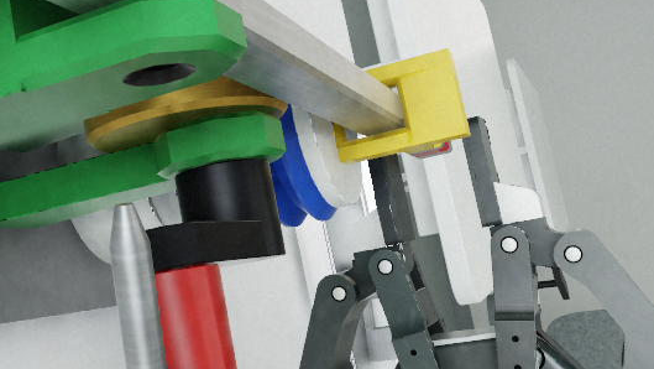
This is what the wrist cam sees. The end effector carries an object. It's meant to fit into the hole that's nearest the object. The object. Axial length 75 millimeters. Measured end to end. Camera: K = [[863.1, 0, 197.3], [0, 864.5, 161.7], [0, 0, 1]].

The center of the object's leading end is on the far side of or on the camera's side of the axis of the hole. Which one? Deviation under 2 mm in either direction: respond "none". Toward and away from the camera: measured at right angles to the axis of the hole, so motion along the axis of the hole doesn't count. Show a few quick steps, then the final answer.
Leading end at (124, 204), hole at (159, 74)
Gap along the axis ≈ 16.5 mm
Pushed straight in, it lands at (107, 94)
Its miss has a component of 11.6 px away from the camera
Scale that way ≈ 1.82 px/mm
Offset = 11.6 / 1.82 = 6.4 mm
Answer: far side
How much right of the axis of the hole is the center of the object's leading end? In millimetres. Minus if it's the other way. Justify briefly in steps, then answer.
Leading end at (124, 204), hole at (159, 74)
Gap along the axis ≈ 16.5 mm
Pushed straight in, it lands at (107, 94)
Its miss has a component of 54.5 px left
Scale that way ≈ 6.94 px/mm
Offset = 54.5 / 6.94 = 7.9 mm
Answer: -7.9
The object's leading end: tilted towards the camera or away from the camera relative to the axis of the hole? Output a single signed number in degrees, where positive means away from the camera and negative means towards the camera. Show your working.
If it were straight, the object would be seen about 83° from end-on
It's seen about 98° from end-on
Its rear end leans 98 - 83 = 15° away from the camera, so its leading end points towards the camera
Answer: -15
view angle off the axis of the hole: 74°
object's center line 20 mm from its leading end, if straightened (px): (145, 343)
